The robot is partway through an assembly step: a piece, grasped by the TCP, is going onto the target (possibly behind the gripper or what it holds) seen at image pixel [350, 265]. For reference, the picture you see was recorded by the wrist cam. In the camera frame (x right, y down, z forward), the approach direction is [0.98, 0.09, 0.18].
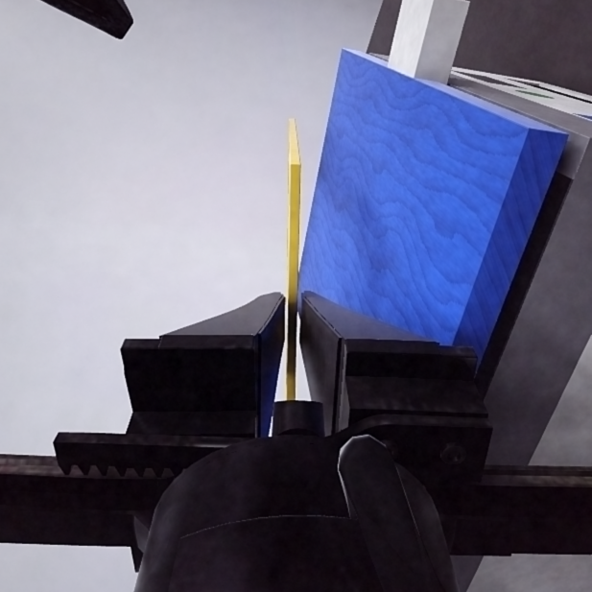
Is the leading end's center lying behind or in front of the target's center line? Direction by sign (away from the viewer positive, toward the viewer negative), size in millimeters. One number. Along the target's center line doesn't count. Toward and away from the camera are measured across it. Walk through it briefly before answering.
Leading end at [294, 254], target at [350, 265]
Gap along the axis ≈ 17.6 mm
Pushed straight on, it lands at [332, 258]
Its miss has a component of 18.5 px away from the viewer
Scale that way ≈ 0.64 px/mm
Offset = 18.5 / 0.64 = 28.9 mm
=> 28.9

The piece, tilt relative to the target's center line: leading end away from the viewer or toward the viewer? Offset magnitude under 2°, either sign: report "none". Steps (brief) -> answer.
If it were straight, the piece would be seen about 79° from end-on
It's seen about 89° from end-on
Its tail end leans 89 - 79 = 10° away from the viewer, so its leading end points toward the viewer
=> Toward

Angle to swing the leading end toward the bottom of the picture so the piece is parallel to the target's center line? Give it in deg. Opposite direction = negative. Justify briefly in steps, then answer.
Leading end at [294, 254]
10 mm back along its center line: [272, 254]
If it were straight, that would be at [272, 252]
The difference has a component of 1.9 px toward the bottom of the picture
At about 2.23 px/mm, that's 1.9 / 2.23 = 0.9 mm
Its tail end leans asin(0.9 / 10) = 5° that way, so its leading end points toward the top of the picture
=> 5

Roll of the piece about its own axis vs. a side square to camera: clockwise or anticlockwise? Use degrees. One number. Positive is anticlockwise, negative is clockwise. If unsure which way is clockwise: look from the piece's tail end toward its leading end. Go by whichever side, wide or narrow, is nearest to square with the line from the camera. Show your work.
Across its leading end, its midline runs from [292, 357] to [297, 134]
Square to the camera, that would run from [293, 370] to [296, 136]
So it's rolled about 19° clockwise
=> -19

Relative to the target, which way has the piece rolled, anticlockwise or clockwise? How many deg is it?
Anticlockwise, 5°
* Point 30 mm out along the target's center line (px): [277, 257]
